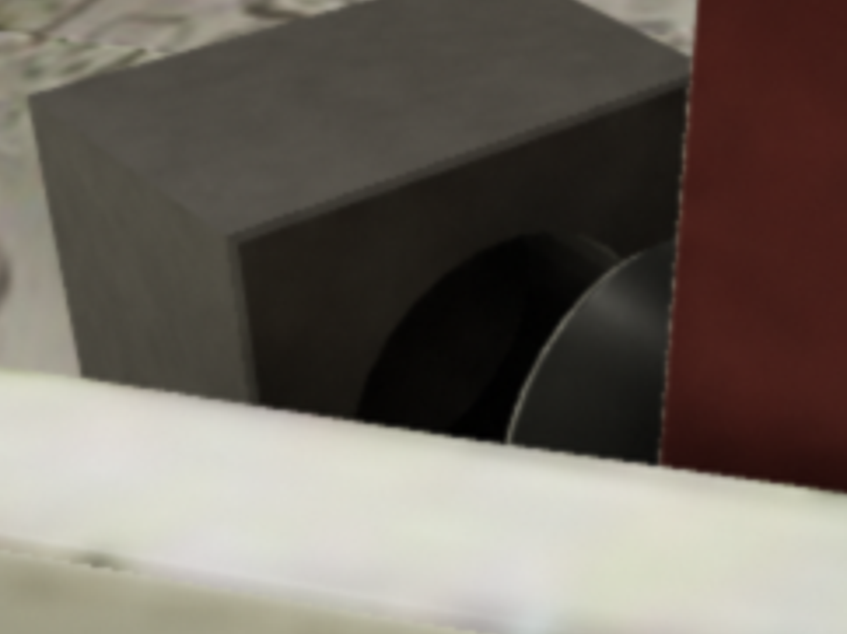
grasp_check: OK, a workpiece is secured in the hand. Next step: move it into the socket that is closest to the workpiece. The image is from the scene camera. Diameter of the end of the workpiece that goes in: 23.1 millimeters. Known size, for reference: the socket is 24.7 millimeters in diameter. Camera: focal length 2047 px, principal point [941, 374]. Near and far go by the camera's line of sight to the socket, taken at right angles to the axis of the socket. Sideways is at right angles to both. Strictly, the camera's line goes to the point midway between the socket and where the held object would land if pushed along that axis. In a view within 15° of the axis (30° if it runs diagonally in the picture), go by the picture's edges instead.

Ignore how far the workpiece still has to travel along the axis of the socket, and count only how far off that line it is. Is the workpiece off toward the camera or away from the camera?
toward the camera

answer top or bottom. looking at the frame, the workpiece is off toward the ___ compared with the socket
top

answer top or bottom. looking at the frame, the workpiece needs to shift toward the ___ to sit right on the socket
bottom

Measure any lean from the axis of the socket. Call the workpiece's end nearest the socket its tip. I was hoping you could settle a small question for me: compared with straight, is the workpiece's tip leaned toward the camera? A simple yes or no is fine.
Yes

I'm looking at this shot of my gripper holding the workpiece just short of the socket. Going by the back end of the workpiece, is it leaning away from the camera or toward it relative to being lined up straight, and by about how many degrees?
Away from the camera, 15°
